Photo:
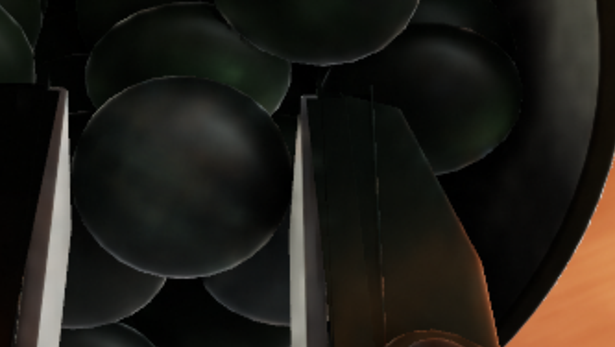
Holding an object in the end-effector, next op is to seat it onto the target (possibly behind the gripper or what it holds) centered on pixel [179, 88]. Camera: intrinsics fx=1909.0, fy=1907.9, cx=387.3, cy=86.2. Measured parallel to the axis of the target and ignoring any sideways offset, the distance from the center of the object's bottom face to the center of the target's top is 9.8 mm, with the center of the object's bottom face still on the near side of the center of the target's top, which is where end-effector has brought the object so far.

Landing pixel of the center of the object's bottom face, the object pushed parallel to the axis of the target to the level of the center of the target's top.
(185, 104)

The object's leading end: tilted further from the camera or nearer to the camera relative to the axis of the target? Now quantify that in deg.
Further, 16°

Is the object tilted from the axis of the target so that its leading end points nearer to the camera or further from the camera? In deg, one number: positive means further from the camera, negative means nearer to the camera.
16

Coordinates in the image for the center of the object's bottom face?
(183, 170)

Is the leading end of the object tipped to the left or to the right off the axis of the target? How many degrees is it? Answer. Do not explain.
Right, 1°

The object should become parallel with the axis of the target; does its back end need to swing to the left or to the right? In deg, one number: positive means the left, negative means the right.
-1

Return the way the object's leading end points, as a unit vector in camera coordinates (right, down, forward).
[-0.07, -0.40, 0.91]

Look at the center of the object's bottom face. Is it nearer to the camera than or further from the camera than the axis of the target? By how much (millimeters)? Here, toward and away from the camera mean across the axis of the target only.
Further, 2 mm

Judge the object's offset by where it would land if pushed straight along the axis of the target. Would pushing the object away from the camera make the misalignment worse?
Yes
